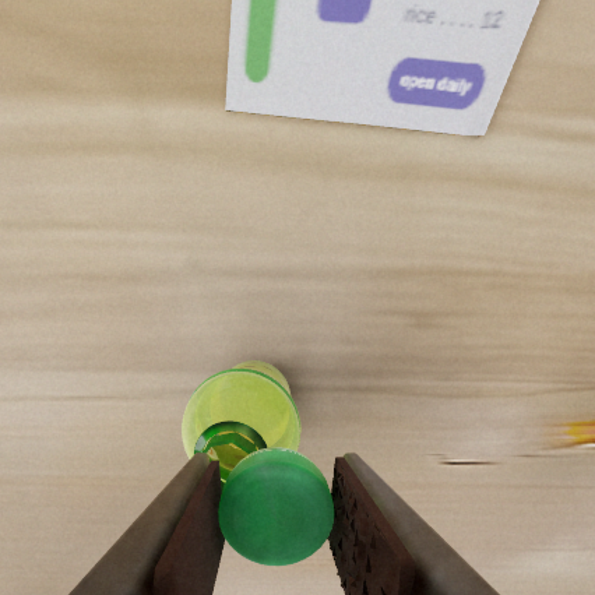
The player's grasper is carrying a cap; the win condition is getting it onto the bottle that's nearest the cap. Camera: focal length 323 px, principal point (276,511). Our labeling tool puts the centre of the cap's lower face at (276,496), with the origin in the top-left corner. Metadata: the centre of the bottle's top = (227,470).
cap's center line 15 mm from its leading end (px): (276,520)
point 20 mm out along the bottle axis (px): (220,490)
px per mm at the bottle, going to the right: 2.6
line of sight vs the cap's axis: 23.5°
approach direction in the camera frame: [0.00, -0.45, 0.89]
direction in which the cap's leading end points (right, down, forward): [-0.01, -0.44, 0.90]
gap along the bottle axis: 33.9 mm
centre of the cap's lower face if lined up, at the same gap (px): (212,509)
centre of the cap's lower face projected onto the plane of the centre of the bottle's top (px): (275,459)
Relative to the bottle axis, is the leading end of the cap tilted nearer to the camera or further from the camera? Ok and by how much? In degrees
further, 0.9°
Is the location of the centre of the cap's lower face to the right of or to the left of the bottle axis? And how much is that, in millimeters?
right, 17.3 mm
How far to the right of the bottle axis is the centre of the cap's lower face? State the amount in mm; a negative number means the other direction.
17.3
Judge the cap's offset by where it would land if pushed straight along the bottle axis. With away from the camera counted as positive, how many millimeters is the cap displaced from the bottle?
-8.2 mm
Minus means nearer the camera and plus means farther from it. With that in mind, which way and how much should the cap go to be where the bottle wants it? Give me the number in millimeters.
+8.2 mm
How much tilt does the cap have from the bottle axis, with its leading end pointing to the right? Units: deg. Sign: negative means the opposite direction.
-0.1
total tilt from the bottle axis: 0.9°
